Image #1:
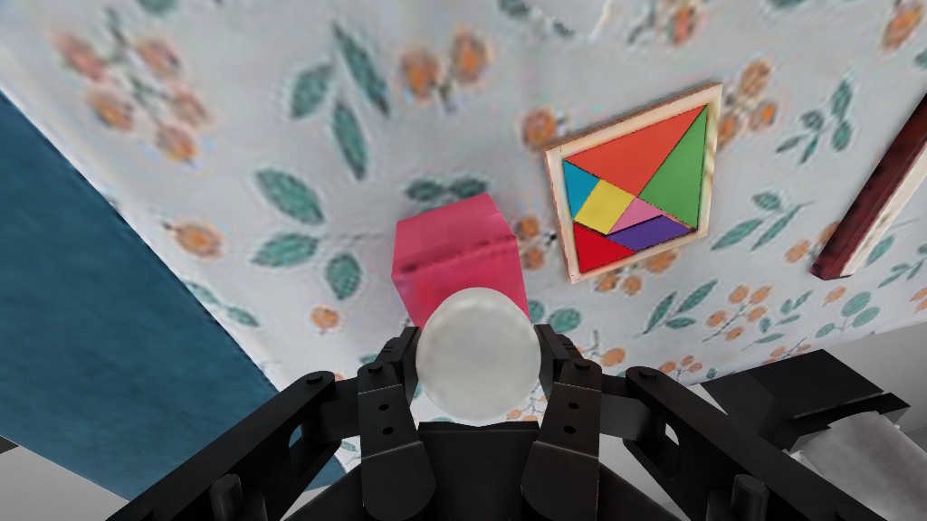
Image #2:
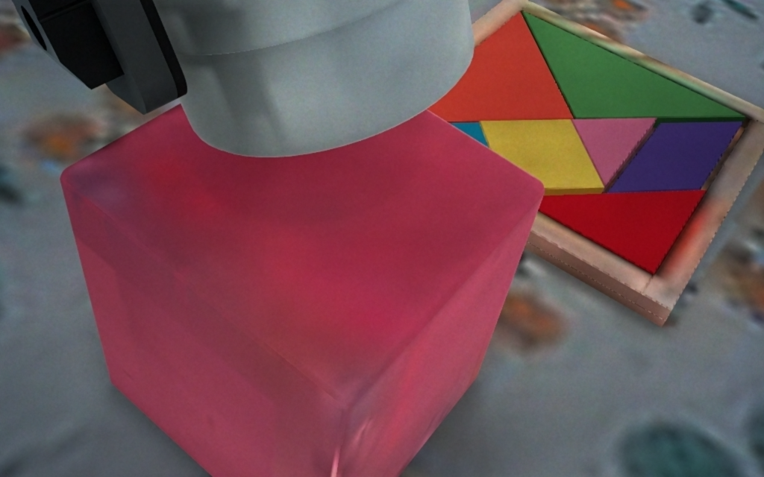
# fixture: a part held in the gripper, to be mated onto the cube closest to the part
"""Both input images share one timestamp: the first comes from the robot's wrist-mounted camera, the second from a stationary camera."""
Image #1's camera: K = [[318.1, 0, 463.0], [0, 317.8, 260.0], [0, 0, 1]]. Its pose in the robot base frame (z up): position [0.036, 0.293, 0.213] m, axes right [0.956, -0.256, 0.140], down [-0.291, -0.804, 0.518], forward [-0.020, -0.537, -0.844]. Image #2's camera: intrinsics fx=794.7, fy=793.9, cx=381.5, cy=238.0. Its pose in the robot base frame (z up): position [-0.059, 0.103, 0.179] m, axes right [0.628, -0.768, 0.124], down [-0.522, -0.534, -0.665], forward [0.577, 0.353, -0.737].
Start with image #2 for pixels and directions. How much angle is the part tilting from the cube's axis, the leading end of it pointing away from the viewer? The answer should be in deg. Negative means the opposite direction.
-13

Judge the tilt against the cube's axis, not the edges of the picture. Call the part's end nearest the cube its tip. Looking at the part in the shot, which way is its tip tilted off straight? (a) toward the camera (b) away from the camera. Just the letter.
a
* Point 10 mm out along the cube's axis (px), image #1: (471, 317)

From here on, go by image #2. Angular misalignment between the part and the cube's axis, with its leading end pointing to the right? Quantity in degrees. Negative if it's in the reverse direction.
22

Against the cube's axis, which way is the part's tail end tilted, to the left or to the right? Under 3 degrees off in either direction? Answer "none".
Left
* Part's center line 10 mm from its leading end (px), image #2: (314, 25)
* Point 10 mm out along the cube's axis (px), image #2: (323, 140)
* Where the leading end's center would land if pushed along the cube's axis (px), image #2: (322, 179)

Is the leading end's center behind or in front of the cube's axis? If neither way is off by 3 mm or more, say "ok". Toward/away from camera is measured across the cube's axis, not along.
ok
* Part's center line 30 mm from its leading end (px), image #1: (476, 363)
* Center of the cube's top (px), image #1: (469, 306)
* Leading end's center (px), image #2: (331, 80)
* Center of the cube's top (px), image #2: (320, 179)
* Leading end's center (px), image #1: (476, 335)
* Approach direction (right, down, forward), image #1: [-0.14, -0.52, 0.84]
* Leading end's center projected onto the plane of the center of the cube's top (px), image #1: (469, 306)

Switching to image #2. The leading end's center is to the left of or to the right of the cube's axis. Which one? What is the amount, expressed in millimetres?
0 mm
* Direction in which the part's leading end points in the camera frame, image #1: [0.04, -0.16, 0.99]

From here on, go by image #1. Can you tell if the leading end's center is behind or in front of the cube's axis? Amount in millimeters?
0 mm
